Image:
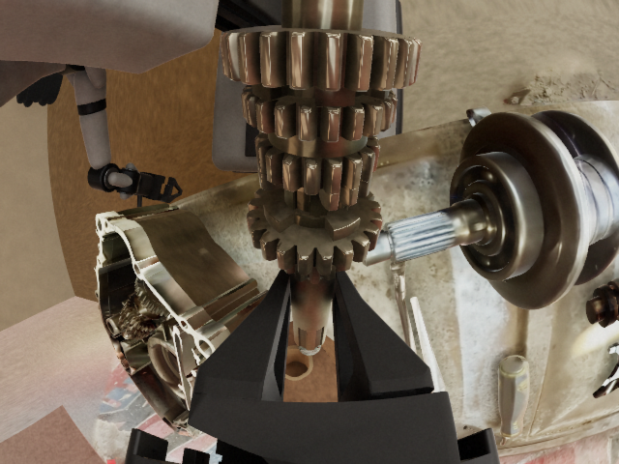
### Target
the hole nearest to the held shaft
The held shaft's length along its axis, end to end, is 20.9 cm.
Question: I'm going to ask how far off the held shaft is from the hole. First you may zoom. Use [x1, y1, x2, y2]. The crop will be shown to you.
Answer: [220, 260, 360, 400]
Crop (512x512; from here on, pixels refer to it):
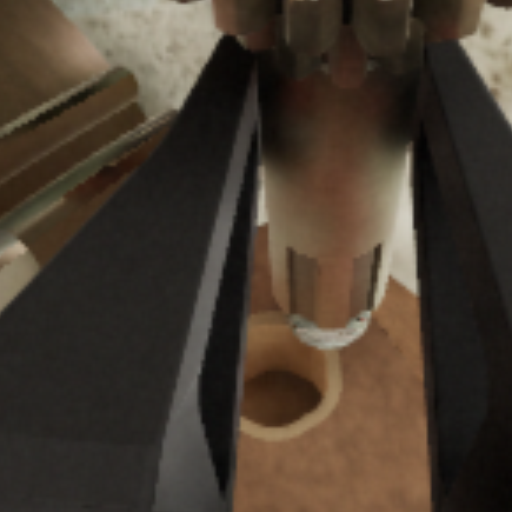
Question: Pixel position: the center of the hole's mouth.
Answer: (273, 374)
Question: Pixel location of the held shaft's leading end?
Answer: (326, 310)
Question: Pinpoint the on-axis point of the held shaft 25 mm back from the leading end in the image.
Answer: (329, 258)
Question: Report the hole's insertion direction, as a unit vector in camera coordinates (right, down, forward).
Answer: [-0.01, 0.70, 0.71]
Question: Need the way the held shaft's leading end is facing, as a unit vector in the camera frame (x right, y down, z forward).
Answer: [-0.02, 0.71, 0.70]
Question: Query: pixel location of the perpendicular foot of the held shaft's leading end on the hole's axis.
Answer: (271, 358)
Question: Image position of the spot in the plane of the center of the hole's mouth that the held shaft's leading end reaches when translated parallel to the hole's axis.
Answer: (326, 329)
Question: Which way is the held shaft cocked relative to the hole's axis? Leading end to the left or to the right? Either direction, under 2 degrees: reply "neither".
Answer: neither
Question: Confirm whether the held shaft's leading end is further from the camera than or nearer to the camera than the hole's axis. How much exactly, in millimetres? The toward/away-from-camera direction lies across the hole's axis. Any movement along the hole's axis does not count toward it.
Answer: 10 mm further
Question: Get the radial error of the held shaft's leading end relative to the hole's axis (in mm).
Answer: 15
